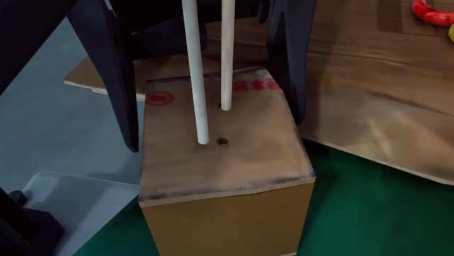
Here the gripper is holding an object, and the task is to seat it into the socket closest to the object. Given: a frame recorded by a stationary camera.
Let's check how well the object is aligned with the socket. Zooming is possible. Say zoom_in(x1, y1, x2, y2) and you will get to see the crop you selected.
zoom_in(160, 70, 260, 170)
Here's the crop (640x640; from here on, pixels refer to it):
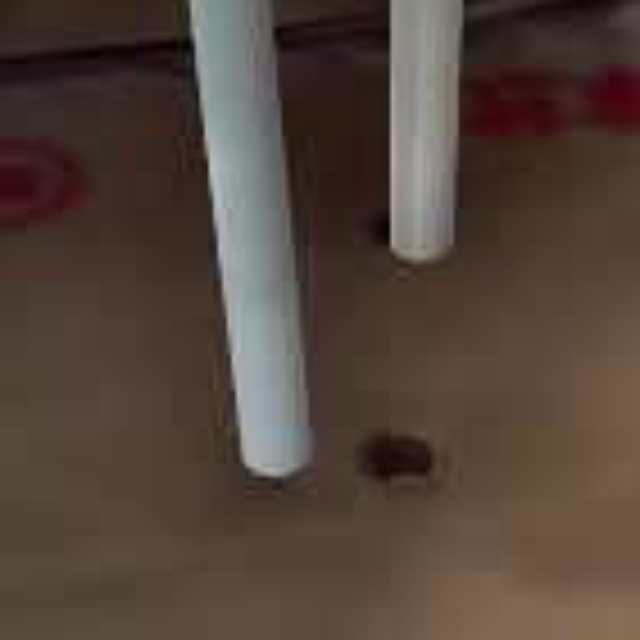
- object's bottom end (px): (277, 460)
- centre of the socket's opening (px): (402, 460)
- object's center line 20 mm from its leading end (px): (252, 216)
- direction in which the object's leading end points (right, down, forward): [0.04, 0.79, 0.62]
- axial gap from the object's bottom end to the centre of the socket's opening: 3 mm
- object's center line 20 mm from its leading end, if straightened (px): (242, 247)
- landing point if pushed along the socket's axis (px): (282, 489)
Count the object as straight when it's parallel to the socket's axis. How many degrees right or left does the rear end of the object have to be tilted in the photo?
2.2° left.
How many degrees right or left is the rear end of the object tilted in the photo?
2.2° right.
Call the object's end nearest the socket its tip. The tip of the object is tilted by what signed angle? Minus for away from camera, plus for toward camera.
+8.7°
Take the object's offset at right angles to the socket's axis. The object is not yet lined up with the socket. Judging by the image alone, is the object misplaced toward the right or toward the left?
Toward the left
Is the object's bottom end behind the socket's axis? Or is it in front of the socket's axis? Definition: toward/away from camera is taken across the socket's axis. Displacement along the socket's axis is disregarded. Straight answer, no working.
in front
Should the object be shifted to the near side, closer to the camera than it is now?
No
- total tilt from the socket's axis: 8.9°
